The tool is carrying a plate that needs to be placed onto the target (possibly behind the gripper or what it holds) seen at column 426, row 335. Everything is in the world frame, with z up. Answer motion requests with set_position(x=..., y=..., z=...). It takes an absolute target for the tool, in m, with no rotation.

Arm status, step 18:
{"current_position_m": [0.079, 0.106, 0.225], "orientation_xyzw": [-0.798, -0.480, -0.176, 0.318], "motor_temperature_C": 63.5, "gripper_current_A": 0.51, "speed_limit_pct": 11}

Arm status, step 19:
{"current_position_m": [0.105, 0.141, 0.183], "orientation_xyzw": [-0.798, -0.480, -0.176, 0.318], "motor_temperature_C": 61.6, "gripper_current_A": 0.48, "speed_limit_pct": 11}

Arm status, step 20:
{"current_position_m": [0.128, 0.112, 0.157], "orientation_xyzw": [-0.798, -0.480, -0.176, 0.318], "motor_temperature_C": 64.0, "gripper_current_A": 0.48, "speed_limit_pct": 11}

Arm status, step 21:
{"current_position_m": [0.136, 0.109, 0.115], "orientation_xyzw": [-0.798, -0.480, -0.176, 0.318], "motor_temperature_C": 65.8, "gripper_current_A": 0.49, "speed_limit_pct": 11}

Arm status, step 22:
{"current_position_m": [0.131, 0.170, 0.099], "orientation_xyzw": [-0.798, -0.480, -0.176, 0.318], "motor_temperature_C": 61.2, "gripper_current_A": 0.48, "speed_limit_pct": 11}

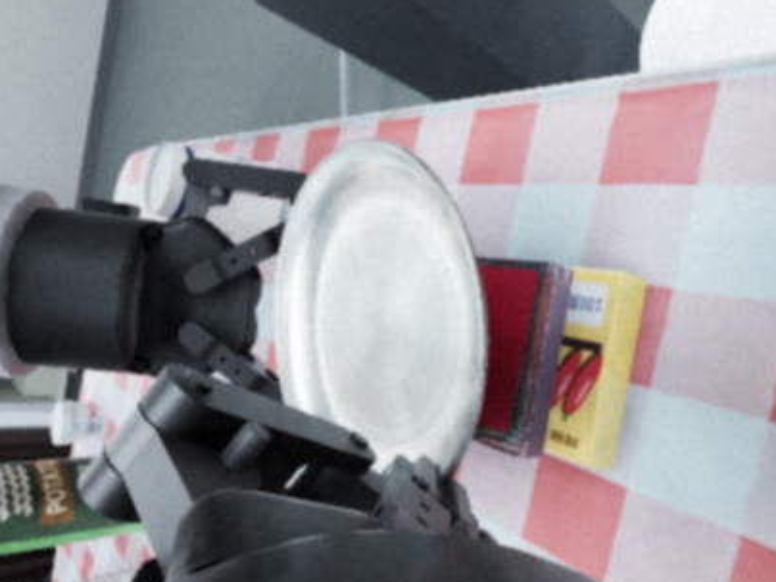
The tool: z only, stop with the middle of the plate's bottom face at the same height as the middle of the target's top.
set_position(x=0.131, y=0.170, z=0.053)
